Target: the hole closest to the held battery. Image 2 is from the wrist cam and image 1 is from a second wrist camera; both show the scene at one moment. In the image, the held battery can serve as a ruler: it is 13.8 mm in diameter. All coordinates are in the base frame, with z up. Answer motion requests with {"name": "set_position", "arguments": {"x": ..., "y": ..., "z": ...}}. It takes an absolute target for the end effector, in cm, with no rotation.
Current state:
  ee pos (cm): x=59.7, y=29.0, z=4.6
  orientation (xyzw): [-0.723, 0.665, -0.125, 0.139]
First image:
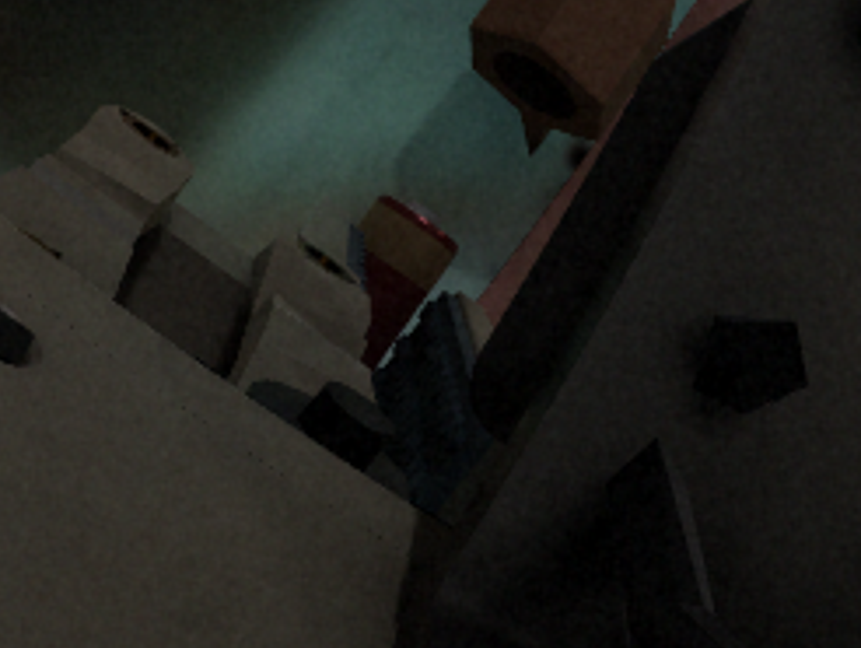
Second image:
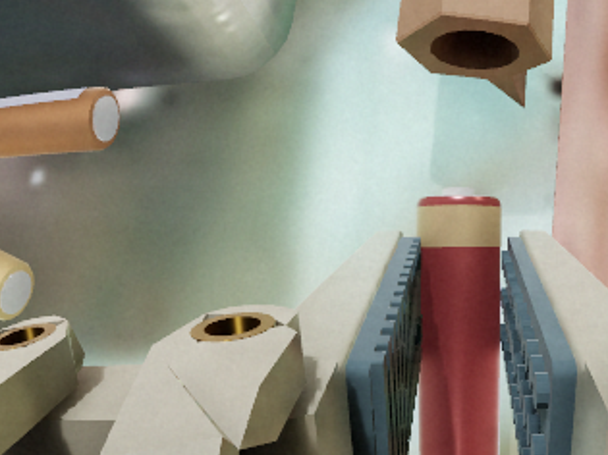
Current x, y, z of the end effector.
x=59.7, y=29.0, z=4.6
